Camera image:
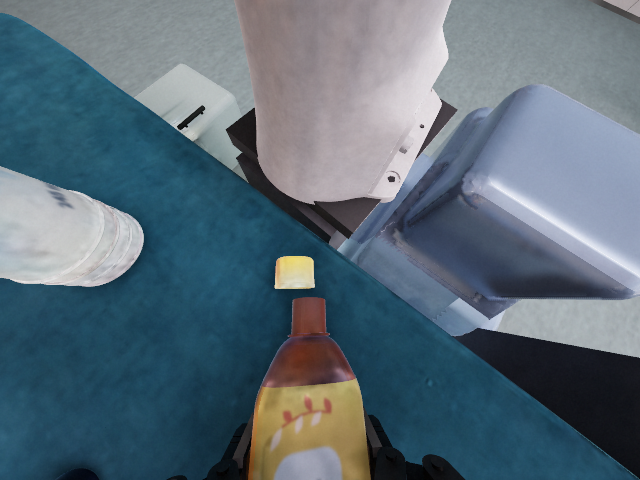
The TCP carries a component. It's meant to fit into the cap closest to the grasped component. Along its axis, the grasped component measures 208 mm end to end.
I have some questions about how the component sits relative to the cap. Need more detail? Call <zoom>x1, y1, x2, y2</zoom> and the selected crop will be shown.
<zoom>220, 280, 410, 470</zoom>
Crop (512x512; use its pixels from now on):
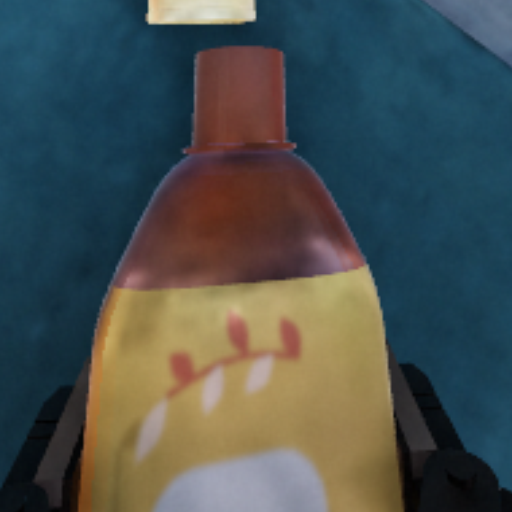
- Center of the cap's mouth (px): (201, 21)
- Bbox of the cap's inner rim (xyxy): [156, 19, 246, 24]
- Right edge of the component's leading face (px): (283, 53)
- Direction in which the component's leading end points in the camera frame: [-0.04, -0.89, 0.45]
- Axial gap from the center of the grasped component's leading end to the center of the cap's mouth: 9 mm
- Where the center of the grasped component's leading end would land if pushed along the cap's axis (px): (239, 20)

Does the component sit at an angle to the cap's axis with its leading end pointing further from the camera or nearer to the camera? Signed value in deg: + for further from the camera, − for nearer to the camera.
11

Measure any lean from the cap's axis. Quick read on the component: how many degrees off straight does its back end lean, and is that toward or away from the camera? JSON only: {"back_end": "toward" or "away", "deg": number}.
{"back_end": "toward", "deg": 11}

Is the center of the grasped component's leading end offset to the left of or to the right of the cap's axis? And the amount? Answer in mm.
11 mm right

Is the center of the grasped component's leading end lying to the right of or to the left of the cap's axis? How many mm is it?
11 mm right
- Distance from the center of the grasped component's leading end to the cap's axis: 11 mm
